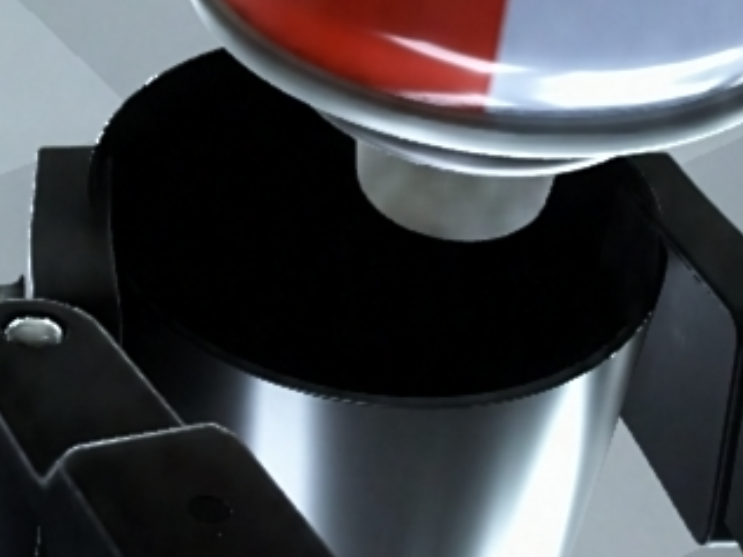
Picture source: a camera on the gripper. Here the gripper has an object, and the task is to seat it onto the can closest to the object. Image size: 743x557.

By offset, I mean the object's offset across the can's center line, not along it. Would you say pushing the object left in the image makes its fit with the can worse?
Yes
